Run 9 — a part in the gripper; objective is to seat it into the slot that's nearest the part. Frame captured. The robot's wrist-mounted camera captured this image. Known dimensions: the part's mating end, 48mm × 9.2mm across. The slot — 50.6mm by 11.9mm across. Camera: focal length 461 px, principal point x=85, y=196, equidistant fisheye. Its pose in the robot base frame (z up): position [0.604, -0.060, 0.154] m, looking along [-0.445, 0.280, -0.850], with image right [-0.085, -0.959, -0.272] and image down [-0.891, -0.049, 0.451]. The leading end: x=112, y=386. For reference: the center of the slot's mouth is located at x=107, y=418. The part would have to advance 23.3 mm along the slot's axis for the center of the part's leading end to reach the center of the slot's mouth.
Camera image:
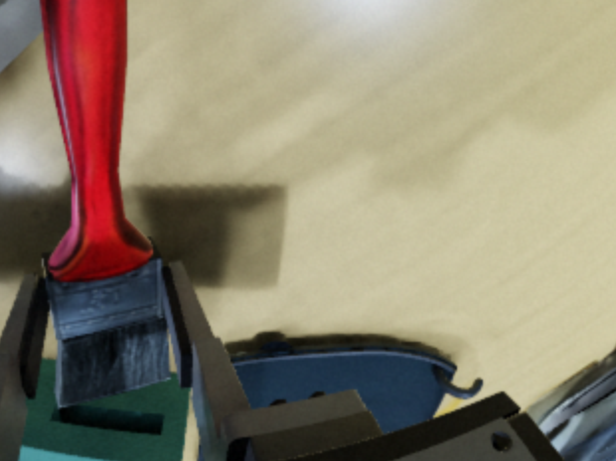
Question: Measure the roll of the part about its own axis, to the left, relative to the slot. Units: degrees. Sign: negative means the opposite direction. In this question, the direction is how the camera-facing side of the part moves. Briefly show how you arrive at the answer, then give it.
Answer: Across its leading end, its midline runs from x=56, y=399 to x=166, y=371
Matched to the slot, that would run from x=57, y=378 to x=170, y=392
So it's rolled about 27° to the right
Answer: -27

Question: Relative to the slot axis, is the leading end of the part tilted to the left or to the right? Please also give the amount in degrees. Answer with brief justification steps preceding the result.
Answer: Leading end at x=112, y=386
50 mm back along its center line: x=105, y=304
If it were straight, that would be at x=105, y=295
The difference has a component of 1.3 px to the left
At about 2.9 px/mm, that's 1.3 / 2.9 = 0.4 mm
Its back end leans asin(0.4 / 50) = 0° that way
Answer: 0°

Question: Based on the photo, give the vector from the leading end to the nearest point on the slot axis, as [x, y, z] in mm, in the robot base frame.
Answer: [0.0, 3.5, 1.0]

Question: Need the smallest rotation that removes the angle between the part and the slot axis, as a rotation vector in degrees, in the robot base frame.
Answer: [0, 5, 1]

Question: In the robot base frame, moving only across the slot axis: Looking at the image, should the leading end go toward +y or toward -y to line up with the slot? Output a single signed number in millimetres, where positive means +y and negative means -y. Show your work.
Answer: Move to the right ≈ -3.6 mm, along [0.00, -0.95, -0.30]
Move further from the camera ≈ 0.1 mm, along [0.00, 0.30, -0.95]
y: -3.6 × -0.95 + 0.1 × 0.3 = 3.4 mm
Answer: 3.4

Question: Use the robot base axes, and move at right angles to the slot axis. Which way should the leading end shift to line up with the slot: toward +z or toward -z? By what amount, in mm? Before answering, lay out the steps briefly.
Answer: Move to the right ≈ -3.6 mm, along [0.00, -0.95, -0.30]
Move further from the camera ≈ 0.1 mm, along [0.00, 0.30, -0.95]
z: -3.6 × -0.3 + 0.1 × -0.95 = 1.0 mm
Answer: +z, 1.0 mm

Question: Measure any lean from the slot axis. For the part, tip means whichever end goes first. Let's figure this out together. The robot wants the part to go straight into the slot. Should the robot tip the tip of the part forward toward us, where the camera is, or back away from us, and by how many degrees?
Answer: Forward toward us, 5 degrees.

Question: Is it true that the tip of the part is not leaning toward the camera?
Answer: Yes
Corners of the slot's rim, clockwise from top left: x=57, y=401, x=164, y=414, x=161, y=435, x=49, y=420
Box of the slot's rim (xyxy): [49, 401, 164, 435]
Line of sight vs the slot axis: 36°
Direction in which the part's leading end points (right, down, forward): [0.09, 0.84, 0.53]
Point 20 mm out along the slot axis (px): x=104, y=391
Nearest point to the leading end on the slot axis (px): x=104, y=387
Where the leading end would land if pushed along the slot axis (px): x=115, y=418
